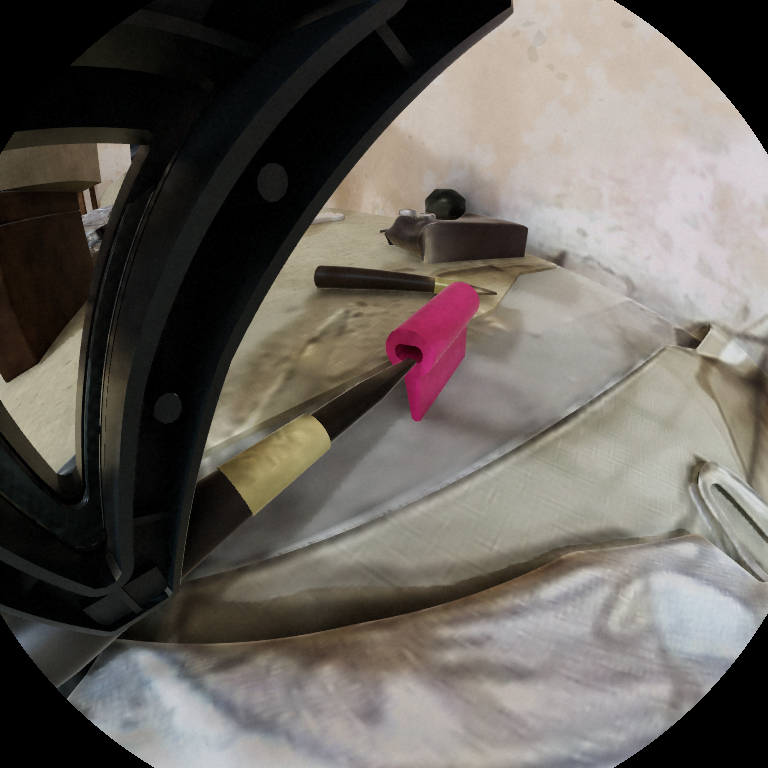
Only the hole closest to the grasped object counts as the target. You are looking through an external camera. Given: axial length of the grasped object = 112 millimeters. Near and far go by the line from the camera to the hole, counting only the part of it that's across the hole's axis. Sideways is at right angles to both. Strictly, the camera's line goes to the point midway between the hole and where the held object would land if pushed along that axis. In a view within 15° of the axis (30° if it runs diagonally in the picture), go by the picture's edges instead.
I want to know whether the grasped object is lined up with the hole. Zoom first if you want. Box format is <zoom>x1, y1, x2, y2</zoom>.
<zoom>300, 300, 480, 480</zoom>
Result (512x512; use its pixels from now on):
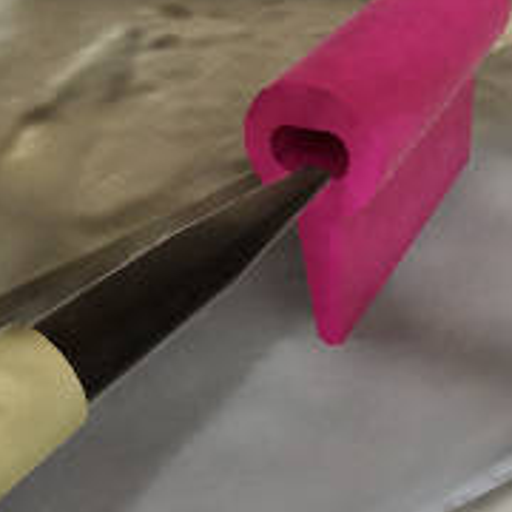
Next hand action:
Tilt the grasped object's tail end 7° right, pivoting on its leading end. Shift the grasped object 2 mm left and 4 mm away from the camera. Then guide it straight in.
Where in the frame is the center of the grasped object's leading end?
(317, 172)
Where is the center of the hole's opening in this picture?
(309, 152)
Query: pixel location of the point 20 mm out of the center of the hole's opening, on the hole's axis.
(193, 270)
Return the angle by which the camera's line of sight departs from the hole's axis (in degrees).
41°
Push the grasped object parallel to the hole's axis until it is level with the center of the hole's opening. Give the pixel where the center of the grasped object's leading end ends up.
(348, 139)
